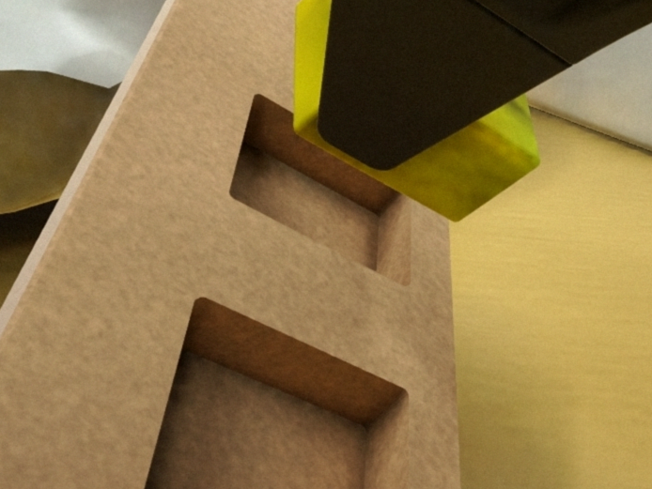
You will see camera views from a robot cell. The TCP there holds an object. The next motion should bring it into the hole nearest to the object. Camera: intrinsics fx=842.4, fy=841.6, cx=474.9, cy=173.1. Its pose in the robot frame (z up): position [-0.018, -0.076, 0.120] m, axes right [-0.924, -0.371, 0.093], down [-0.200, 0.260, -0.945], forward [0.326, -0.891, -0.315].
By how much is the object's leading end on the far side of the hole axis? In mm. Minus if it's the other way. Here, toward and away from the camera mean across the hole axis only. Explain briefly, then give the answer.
Leading end at [375, 116], hole at [330, 187]
Gap along the axis ≈ 18.8 mm
Pushed straight in, it lands at [309, 193]
Its miss has a component of 18.6 px nearer to the camera
Scale that way ≈ 3.43 px/mm
Offset = 18.6 / 3.43 = 5.4 mm
Answer: -5.4
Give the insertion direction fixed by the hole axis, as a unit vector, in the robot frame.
[0.60, 0.00, -0.80]
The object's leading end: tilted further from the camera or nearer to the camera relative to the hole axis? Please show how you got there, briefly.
If it were straight, the object would be seen about 62° from end-on
It's seen about 60° from end-on
Its rear end leans 62 - 60 = 2° nearer to the camera, so its leading end points further from the camera
Answer: further
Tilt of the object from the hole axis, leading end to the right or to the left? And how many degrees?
left, 9°
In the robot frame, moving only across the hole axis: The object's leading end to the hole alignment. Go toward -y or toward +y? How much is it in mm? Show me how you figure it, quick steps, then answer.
Move to the right ≈ 1.9 mm, along [-0.78, -0.22, -0.58]
Move further from the camera ≈ 5.4 mm, along [0.18, -0.97, 0.13]
y: 1.9 × -0.22 + 5.4 × -0.97 = -5.7 mm
Answer: -y, 5.7 mm
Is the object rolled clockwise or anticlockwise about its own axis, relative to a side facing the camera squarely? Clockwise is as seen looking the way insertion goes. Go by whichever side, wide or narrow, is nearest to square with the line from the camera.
anticlockwise
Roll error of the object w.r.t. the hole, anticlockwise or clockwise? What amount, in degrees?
anticlockwise, 10°
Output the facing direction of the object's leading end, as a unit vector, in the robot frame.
[0.72, -0.01, -0.70]
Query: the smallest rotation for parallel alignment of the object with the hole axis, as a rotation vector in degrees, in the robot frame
[0, 9, 0]
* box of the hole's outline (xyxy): [225, 91, 411, 289]
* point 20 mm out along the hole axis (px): [399, 107]
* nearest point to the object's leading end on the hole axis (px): [395, 112]
